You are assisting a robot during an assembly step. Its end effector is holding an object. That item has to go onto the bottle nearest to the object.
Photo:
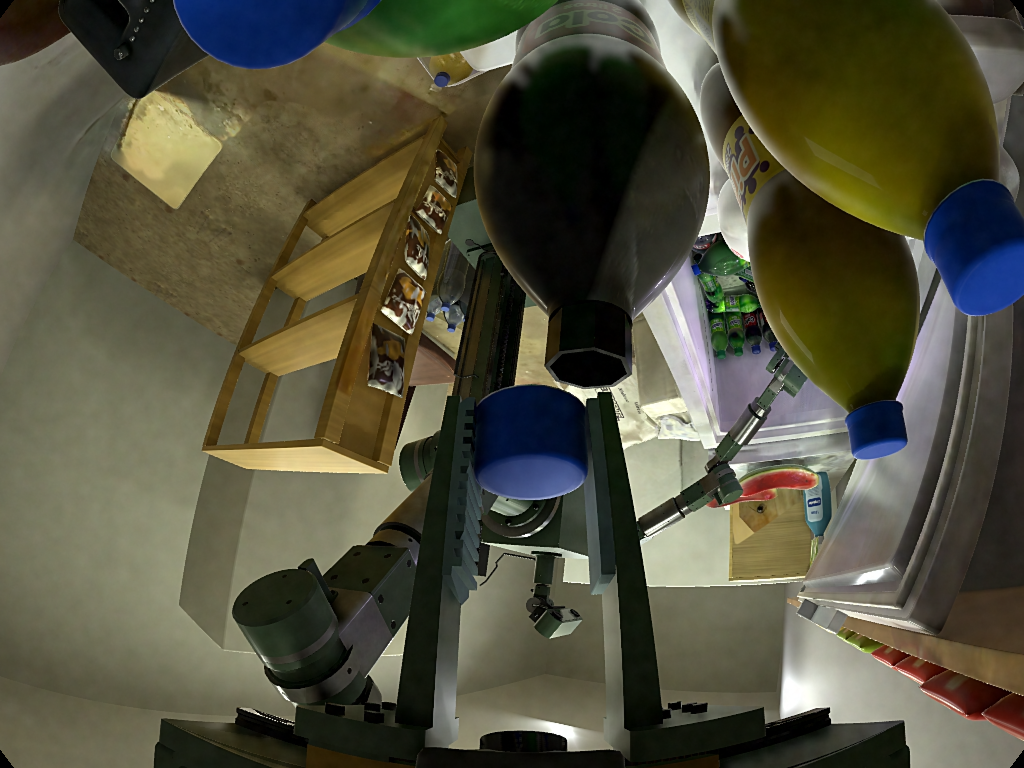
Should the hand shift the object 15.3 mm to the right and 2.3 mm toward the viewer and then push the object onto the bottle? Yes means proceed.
No. Tilt the object's back end 6.6 deg to the left and 12.0 deg away from the viewer, pivoting on its leading end. Then make that move, and push it straight on.
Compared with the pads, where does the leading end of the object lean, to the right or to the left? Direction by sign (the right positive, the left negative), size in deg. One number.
-0.1
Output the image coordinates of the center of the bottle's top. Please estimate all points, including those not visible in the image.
(588, 370)
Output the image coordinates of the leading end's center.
(530, 419)
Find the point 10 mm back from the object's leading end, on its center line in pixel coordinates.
(530, 451)
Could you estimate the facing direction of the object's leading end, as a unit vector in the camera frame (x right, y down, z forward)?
[0.01, -0.79, 0.62]
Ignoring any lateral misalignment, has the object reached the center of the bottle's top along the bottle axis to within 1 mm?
No
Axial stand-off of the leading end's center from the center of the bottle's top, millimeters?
15.5 mm
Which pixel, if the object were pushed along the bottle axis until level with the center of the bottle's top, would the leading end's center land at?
(535, 370)
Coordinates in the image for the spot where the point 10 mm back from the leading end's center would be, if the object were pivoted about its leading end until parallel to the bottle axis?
(526, 454)
